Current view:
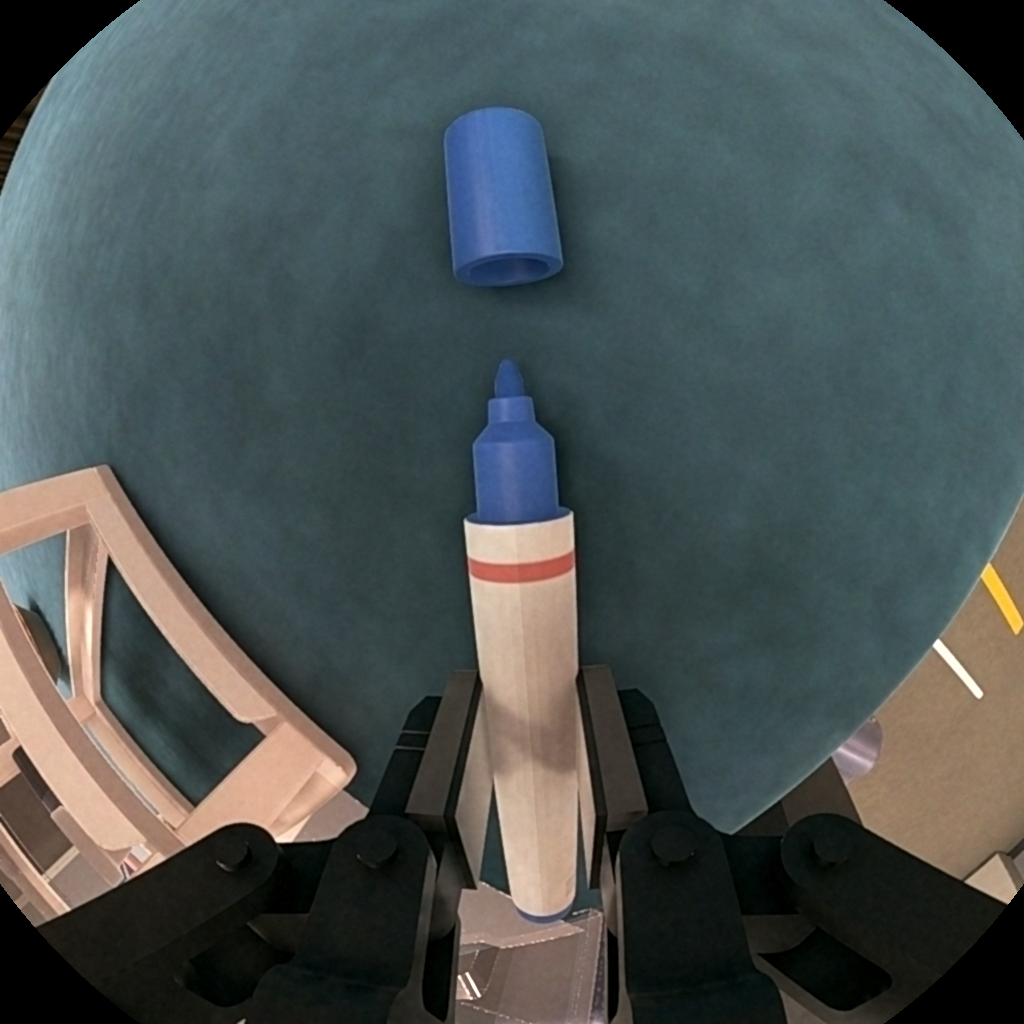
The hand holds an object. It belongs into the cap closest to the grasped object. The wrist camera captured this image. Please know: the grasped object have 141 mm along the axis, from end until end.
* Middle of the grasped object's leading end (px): (507,359)
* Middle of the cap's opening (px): (508,271)
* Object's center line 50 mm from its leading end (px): (527,647)
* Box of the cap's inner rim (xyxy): [468, 258, 548, 282]
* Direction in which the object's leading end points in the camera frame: [-0.07, -0.98, -0.16]
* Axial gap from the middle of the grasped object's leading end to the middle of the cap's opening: 16.4 mm
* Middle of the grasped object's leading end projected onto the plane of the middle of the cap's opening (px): (497,266)
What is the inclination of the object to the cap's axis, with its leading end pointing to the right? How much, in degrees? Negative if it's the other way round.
1
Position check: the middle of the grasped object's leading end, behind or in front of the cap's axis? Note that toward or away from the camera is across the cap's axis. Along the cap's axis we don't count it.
In front
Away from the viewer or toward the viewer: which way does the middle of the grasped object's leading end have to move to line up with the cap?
Away
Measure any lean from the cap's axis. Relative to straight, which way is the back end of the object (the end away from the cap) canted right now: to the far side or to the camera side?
Camera side
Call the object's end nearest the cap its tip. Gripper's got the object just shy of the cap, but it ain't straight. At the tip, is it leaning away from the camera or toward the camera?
Away
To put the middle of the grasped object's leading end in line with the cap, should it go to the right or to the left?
Right
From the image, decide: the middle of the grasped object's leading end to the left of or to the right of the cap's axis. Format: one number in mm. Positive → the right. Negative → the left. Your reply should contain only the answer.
-1.8
